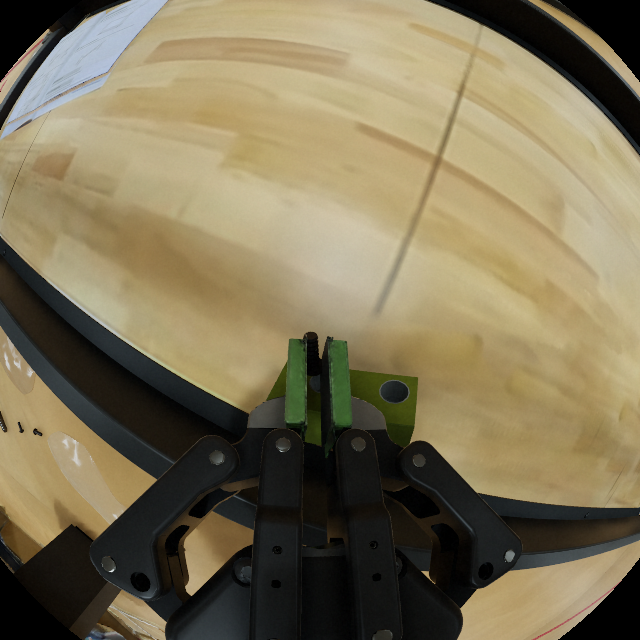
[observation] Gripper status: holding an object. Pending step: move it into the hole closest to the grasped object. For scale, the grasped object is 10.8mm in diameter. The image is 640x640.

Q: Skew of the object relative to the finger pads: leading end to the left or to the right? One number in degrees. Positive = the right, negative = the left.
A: 9
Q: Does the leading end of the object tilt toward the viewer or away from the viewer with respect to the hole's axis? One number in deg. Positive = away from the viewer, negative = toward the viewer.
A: -1
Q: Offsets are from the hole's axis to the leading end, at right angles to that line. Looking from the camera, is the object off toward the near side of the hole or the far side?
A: Near side
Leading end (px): (313, 370)
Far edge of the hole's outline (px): (322, 372)
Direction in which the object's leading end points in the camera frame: [0.03, 0.82, 0.57]
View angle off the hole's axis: 42 deg
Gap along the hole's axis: 11.5 mm
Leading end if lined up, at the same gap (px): (321, 364)
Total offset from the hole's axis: 5.0 mm
